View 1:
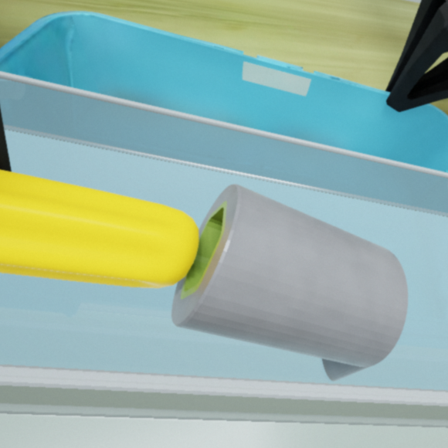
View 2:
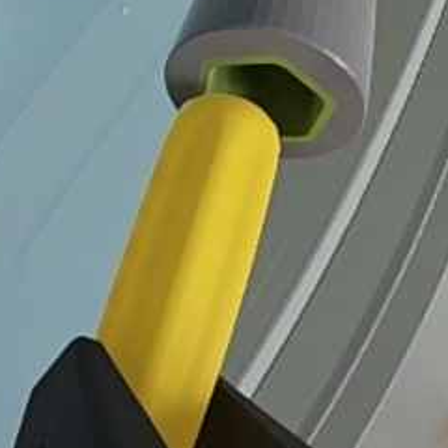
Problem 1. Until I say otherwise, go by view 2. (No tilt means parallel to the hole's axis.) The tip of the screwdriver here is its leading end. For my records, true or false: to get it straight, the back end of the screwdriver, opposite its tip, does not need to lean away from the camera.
True
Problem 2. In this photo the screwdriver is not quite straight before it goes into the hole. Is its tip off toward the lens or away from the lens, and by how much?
Toward the lens, 8°
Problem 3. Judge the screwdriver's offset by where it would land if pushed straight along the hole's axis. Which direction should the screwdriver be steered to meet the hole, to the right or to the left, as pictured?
It should be steered to the right.
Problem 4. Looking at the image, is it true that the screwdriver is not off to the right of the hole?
Yes
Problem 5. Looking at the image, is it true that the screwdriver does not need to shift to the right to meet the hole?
No
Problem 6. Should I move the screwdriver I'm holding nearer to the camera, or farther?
I should move it nearer.
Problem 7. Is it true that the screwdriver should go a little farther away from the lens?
No
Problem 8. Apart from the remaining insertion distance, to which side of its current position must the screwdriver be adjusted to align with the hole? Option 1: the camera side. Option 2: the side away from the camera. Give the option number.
1
